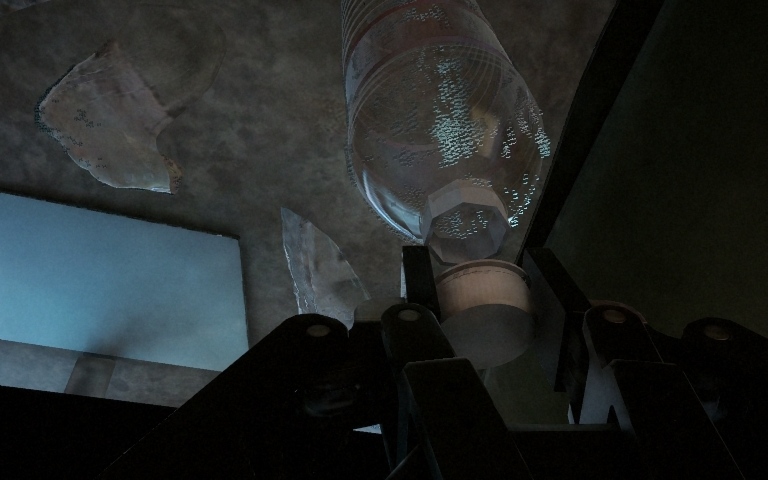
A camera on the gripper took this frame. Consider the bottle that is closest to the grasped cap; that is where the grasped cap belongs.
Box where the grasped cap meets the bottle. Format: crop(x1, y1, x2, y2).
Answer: crop(350, 140, 600, 390)
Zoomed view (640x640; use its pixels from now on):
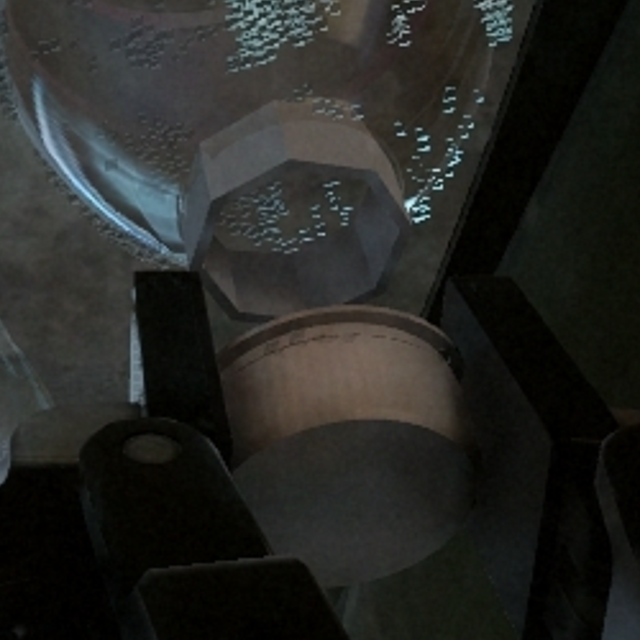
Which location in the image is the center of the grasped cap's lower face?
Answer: (323,404)
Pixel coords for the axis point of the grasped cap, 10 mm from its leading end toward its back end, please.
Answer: (342,478)
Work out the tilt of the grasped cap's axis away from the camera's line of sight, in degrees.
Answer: 50°
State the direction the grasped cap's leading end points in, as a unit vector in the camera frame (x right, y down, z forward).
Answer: [-0.08, -0.67, 0.73]
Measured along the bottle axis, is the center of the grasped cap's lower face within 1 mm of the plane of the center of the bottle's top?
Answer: No
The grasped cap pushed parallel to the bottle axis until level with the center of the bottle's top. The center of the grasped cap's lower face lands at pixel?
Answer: (296,300)
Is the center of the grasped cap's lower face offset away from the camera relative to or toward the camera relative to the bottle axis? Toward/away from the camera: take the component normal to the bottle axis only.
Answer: Away
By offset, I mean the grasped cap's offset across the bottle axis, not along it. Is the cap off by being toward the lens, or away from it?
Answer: Away from the lens, 7 mm.
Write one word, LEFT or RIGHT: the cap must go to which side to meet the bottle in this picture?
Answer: RIGHT
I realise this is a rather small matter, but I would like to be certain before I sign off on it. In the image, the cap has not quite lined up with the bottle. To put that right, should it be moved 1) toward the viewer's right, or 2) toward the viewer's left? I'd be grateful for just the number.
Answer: 1
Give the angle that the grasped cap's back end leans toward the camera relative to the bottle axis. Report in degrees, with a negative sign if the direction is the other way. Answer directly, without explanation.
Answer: -3
